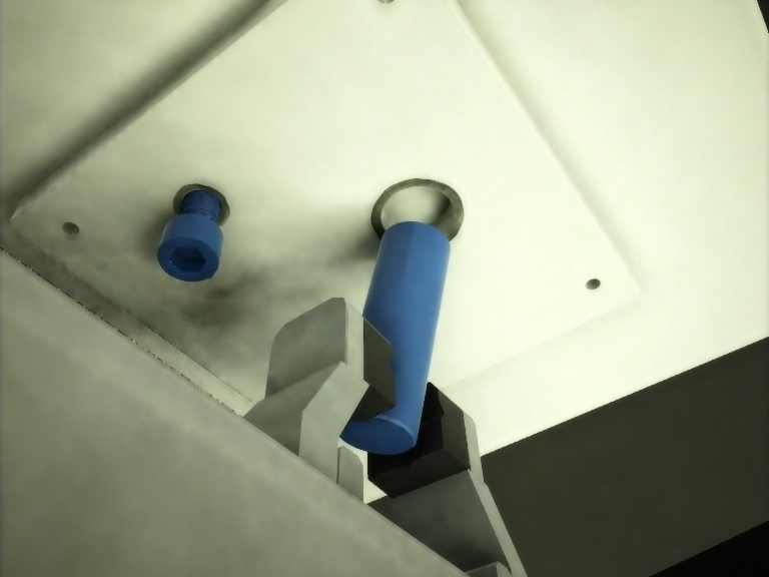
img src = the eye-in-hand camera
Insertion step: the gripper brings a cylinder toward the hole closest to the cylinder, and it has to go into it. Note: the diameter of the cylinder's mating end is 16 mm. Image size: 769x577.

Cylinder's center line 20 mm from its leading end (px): (401, 313)
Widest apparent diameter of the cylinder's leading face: 70 px
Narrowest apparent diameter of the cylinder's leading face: 46 px
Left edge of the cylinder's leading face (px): (382, 242)
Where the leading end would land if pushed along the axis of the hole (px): (414, 229)
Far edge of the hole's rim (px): (420, 246)
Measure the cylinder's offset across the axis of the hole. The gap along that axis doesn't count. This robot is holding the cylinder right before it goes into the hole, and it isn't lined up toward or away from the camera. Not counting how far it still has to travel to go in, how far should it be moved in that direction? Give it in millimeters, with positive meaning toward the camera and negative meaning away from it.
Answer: +3.4 mm
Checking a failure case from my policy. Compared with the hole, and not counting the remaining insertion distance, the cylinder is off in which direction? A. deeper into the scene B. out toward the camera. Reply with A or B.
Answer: A
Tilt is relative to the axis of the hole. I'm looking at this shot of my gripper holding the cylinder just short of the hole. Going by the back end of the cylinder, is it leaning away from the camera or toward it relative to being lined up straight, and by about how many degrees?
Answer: Away from the camera, 8.1°
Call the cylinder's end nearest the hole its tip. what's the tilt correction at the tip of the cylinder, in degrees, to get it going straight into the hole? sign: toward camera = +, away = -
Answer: -8.1°
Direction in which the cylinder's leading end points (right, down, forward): [0.18, -0.77, 0.61]
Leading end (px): (416, 244)
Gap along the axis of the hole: 5.7 mm
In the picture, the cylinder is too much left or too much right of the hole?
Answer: Too much left
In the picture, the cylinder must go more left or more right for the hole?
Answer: More right
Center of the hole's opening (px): (417, 217)
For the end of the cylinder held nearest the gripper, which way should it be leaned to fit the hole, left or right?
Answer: right
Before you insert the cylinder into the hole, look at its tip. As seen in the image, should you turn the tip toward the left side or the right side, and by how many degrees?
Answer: The left side, 13.1 degrees
